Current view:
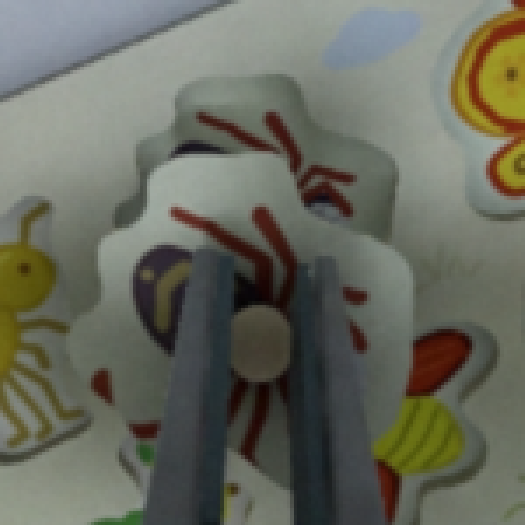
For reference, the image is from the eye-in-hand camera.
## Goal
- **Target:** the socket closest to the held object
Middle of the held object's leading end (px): [243, 317]
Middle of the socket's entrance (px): [259, 203]
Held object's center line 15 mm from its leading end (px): [245, 345]
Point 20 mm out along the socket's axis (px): [264, 250]
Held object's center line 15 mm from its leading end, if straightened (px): [246, 372]
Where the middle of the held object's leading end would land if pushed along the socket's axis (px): [239, 232]
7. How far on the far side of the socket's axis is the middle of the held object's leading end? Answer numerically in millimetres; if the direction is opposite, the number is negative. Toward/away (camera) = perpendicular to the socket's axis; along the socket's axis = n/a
6.9
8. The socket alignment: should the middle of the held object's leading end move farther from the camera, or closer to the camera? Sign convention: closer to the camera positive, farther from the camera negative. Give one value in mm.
6.9
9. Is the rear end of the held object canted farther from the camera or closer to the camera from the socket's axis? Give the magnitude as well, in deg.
Closer, 19 degrees
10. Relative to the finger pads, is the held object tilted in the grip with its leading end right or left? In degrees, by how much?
0 degrees
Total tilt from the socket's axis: 19 degrees
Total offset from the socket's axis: 8.7 mm
